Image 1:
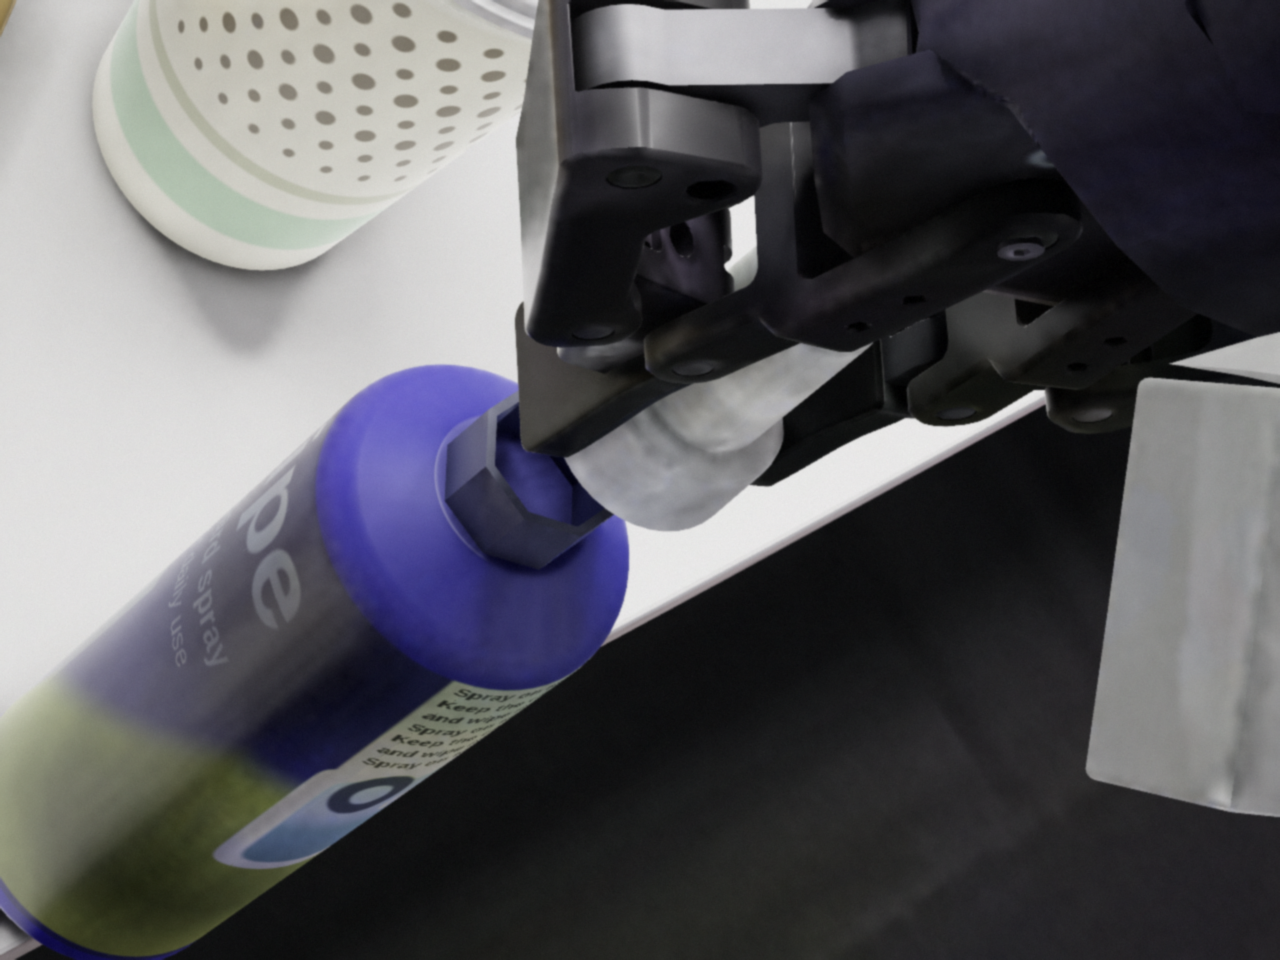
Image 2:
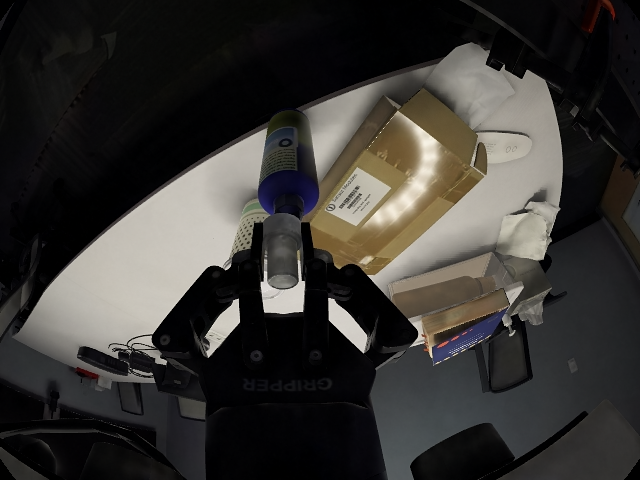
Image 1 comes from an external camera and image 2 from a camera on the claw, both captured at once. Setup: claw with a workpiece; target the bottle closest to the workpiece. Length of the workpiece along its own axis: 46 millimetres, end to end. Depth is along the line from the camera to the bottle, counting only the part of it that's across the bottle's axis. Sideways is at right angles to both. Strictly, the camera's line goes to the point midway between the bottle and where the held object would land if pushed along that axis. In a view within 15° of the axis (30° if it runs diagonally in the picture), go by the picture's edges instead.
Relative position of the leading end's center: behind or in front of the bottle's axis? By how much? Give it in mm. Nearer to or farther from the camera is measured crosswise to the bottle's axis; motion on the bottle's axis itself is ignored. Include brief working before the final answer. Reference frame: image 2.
Image 2: leading end at (281, 227), bottle at (288, 215)
Image 1: leading end at (643, 436), bottle at (555, 459)
Let g be the gap along the axis, d the offset away from image 2's camera, and s the offset to the right in image 2
s ≈ -5.1 mm
In image 2 it looks 8.4 mm out along the axis: 0.7 g + 0.71 d + 0.01 s = 8.4
In image 1 it looks 5.2 mm across the axis (down is positive): -0.78 d - 0.63 s = 5.2
Solving: g = 14.7 mm, d = -2.5 mm
So: 2.5 mm in front
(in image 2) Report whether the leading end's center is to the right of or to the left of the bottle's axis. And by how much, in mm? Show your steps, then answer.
Leading end at (281, 227), bottle at (288, 215)
Gap along the axis ≈ 14.7 mm
Pushed straight on, it lands at (281, 212)
Its miss has a component of 6.7 px to the left
Scale that way ≈ 1.33 px/mm
Offset = 6.7 / 1.33 = 5.0 mm
So: 5.0 mm left
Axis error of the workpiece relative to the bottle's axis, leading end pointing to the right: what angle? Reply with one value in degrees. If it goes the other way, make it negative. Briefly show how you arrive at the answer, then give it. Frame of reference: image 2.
Leading end at (281, 227)
30 mm back along its center line: (282, 261)
If it were straight, that would be at (282, 261)
The difference has a component of 0.5 px to the right
At about 1.56 px/mm, that's 0.5 / 1.56 = 0.3 mm
Its back end leans asin(0.3 / 30) = 1° that way, so its leading end points to the left
So: -1
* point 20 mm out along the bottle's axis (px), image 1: (629, 398)
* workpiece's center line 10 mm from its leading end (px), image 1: (681, 405)
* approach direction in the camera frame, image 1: [-0.52, 0.41, 0.75]
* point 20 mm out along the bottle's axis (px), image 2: (289, 235)
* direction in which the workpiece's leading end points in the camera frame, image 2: [-0.10, -0.76, 0.64]
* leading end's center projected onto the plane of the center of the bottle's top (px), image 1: (588, 480)
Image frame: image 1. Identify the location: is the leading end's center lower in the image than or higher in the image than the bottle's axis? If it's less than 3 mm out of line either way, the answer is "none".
lower
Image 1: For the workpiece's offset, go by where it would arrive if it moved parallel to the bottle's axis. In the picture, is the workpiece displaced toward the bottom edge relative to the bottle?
Yes
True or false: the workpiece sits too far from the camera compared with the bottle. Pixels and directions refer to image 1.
True
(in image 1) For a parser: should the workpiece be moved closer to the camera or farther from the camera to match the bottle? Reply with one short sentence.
It should be moved closer to the camera.
